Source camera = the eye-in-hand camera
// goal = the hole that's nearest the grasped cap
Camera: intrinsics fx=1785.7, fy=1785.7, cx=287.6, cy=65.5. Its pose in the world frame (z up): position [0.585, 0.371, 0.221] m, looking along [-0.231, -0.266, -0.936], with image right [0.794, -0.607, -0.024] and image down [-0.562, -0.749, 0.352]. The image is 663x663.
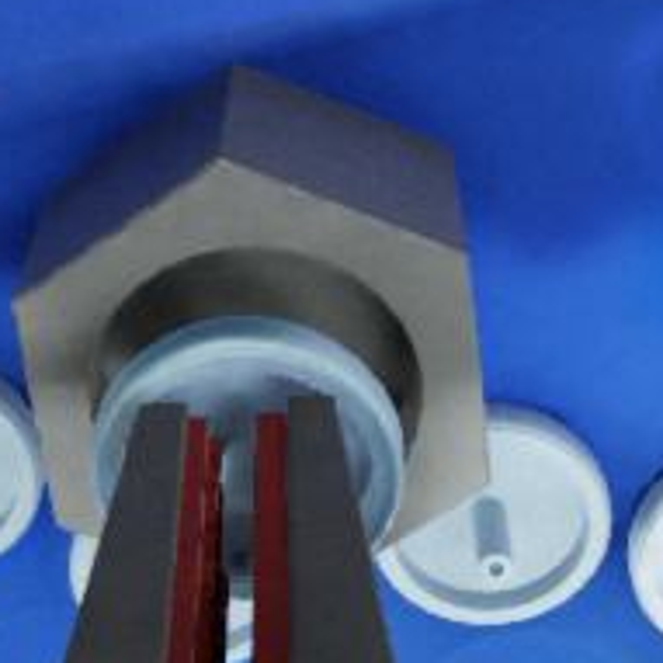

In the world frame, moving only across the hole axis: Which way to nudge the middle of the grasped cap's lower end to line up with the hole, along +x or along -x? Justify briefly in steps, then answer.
Move right ≈ 0.3 mm, along [0.75, -0.67, 0.00]
Move to the far side ≈ 2.9 mm, along [-0.67, -0.75, 0.00]
x: 0.3 × 0.75 + 2.9 × -0.67 = -1.7 mm
=> -x
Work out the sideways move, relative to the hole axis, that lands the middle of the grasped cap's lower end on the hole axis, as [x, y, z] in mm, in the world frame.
[-1.7, -2.3, 0.0]
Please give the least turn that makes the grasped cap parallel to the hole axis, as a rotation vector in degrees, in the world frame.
[-2, 2, 0]
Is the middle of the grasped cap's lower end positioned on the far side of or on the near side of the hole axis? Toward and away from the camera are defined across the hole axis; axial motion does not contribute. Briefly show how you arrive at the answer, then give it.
Leading end at (249, 440), hole at (255, 397)
Gap along the axis ≈ 13.4 mm
Pushed straight in, it lands at (254, 375)
Its miss has a component of 22.4 px to the near side
Scale that way ≈ 7.81 px/mm
Offset = 22.4 / 7.81 = 2.9 mm
=> Near side
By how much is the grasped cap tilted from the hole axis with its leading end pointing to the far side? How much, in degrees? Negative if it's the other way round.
-3
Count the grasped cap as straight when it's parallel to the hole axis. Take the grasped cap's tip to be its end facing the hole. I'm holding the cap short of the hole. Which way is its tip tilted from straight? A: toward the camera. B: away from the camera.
A
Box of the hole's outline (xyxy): [88, 246, 422, 538]
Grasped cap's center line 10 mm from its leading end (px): (244, 500)
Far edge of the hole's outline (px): (243, 538)
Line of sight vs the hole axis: 31°
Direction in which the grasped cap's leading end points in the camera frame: [0.03, -0.40, 0.92]
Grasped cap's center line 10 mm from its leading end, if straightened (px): (244, 496)
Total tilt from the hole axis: 3°
